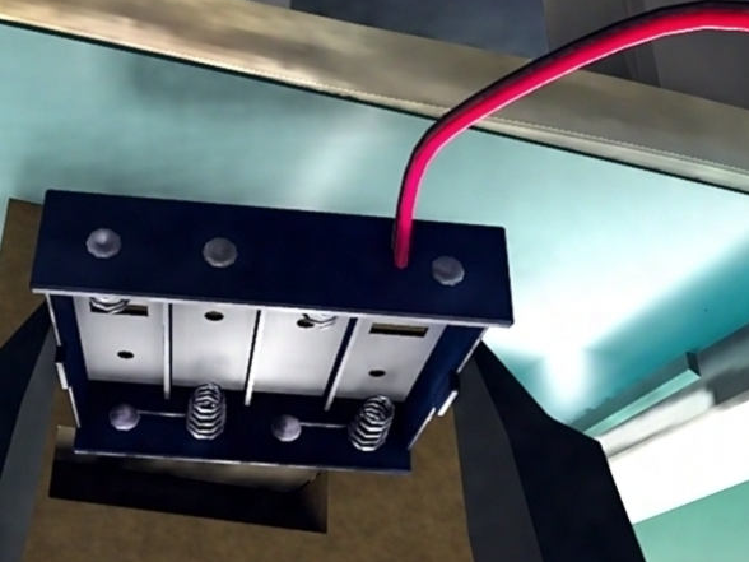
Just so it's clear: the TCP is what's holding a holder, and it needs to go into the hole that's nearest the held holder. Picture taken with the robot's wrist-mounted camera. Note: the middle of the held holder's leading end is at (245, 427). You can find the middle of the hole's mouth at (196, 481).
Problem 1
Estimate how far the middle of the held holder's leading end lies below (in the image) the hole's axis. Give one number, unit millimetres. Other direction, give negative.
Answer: -0.5
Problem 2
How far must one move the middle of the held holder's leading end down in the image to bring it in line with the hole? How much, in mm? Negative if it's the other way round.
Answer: 0.5
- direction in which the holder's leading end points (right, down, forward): [-0.08, 0.43, 0.90]
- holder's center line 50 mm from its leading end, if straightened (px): (353, 308)
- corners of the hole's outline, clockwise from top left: (58, 425), (328, 466), (327, 534), (47, 497)
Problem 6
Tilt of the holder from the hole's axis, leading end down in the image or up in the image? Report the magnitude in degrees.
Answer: down, 2 degrees
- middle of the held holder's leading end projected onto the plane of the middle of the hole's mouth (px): (197, 479)
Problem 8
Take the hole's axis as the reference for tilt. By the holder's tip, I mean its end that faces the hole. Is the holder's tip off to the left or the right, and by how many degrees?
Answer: The right, 14°
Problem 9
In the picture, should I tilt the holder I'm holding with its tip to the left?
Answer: Yes
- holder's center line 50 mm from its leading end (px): (271, 288)
